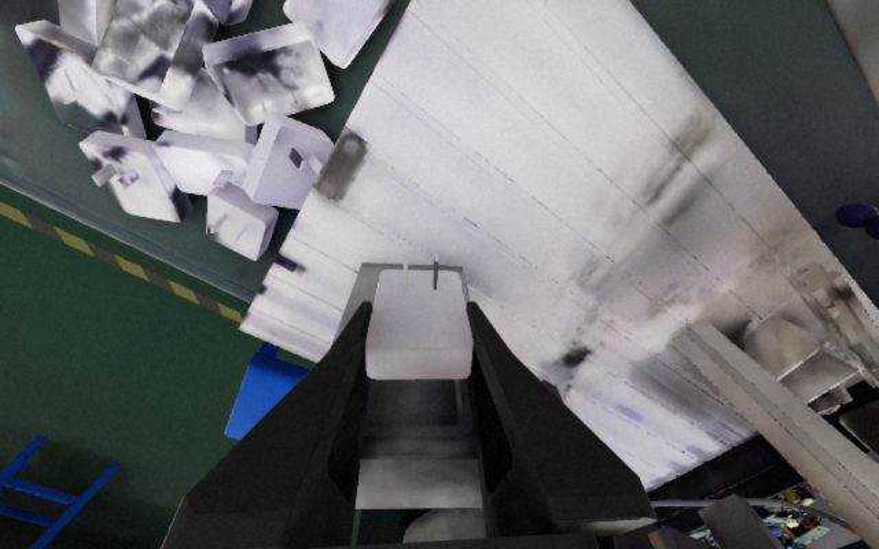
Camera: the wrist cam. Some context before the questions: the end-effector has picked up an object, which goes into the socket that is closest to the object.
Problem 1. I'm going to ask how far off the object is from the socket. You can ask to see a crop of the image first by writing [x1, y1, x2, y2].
[280, 180, 570, 470]
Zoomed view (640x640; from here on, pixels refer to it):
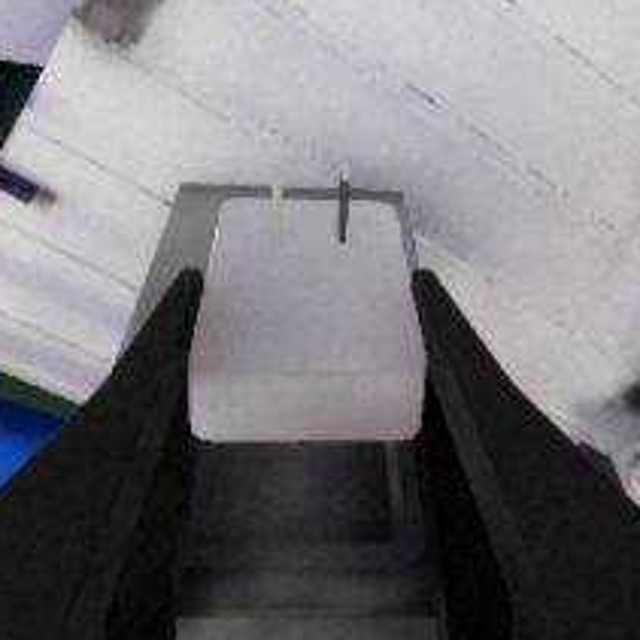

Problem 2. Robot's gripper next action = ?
Shift the object 2.5 mm left and 2.2 mm to the near side. Then slide it straight in.

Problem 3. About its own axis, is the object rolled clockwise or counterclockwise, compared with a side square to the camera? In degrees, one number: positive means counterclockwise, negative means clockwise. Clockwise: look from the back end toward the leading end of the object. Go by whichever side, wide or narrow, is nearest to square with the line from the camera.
1

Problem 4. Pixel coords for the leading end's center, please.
(307, 331)

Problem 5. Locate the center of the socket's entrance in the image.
(291, 412)

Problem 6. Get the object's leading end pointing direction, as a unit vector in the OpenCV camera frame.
[-0.06, 0.86, 0.51]

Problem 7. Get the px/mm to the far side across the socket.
3.7

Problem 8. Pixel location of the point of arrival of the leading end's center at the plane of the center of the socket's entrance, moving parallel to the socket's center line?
(303, 405)

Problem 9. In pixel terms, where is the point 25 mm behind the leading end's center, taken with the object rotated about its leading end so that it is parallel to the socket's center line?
(312, 221)

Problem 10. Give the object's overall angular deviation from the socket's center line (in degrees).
1°
